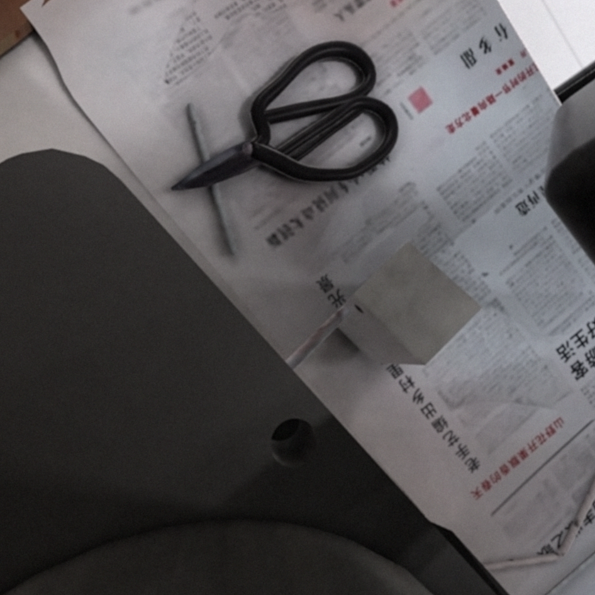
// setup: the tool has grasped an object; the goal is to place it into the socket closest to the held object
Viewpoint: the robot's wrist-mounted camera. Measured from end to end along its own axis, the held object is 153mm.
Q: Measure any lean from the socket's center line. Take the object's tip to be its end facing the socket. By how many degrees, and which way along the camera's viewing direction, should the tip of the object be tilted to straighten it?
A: 6° toward the camera
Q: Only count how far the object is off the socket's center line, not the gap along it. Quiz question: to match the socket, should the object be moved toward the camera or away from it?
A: Away from it
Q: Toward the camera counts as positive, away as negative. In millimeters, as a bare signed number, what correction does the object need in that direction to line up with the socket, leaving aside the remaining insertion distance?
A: -6
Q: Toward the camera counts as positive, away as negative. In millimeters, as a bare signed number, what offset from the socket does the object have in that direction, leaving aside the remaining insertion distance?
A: 6
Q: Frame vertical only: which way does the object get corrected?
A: Toward the bottom
